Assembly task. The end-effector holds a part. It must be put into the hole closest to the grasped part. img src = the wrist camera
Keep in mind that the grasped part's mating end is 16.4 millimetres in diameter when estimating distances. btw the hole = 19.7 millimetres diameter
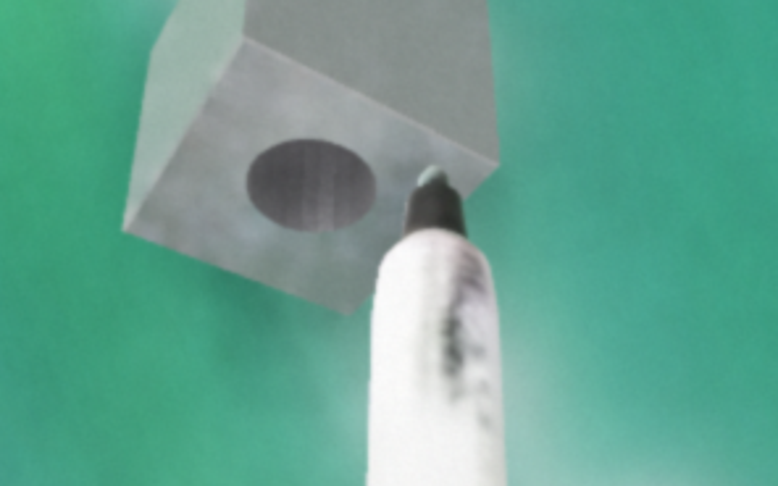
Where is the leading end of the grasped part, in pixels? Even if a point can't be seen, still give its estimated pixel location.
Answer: [433, 170]

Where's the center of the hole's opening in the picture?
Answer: [311, 188]

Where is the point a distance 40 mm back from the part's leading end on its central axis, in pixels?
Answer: [436, 404]

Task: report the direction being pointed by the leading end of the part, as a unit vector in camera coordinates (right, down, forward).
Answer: [-0.01, -0.86, 0.51]

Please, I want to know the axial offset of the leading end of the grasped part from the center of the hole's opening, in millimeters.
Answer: 4 mm

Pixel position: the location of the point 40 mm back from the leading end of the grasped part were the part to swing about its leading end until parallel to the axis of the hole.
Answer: [442, 407]

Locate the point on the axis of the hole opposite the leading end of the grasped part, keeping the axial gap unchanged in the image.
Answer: [310, 209]

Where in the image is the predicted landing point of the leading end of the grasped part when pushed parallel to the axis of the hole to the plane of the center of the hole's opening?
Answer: [433, 149]

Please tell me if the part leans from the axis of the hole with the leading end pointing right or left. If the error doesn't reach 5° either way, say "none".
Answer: none

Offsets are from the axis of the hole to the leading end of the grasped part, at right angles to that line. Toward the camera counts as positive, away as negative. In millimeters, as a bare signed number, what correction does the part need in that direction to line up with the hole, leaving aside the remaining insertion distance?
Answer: -8

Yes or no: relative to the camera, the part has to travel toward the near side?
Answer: No

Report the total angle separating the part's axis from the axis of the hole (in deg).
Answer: 1°
